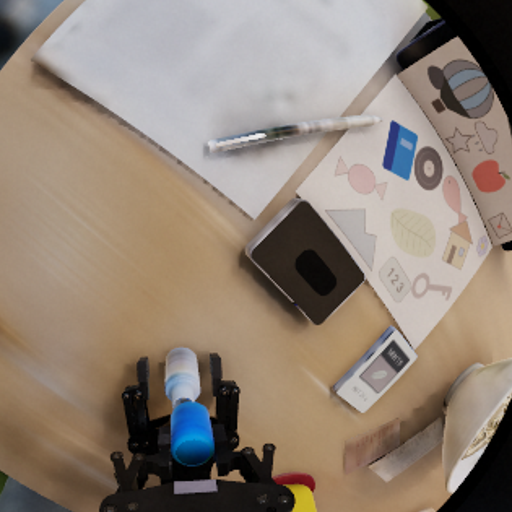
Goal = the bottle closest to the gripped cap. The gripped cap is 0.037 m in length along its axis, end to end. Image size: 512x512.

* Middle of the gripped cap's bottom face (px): (190, 417)
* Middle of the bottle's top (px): (183, 405)
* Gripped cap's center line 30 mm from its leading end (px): (192, 444)
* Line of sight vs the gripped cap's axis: 34°
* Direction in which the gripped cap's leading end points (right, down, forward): [-0.02, -0.21, 0.98]
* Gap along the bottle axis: 8.9 mm
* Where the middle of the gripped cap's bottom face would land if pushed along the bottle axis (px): (189, 409)
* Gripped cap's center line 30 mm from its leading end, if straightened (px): (192, 449)

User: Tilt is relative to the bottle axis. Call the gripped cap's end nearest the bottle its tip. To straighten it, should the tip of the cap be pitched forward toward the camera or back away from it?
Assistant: The tip should be pitched forward toward the camera.

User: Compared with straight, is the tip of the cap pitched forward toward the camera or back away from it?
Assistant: The tip is pitched back away from the camera.

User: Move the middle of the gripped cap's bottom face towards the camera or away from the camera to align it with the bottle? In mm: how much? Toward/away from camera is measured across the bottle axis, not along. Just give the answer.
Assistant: Towards, 4.3 mm
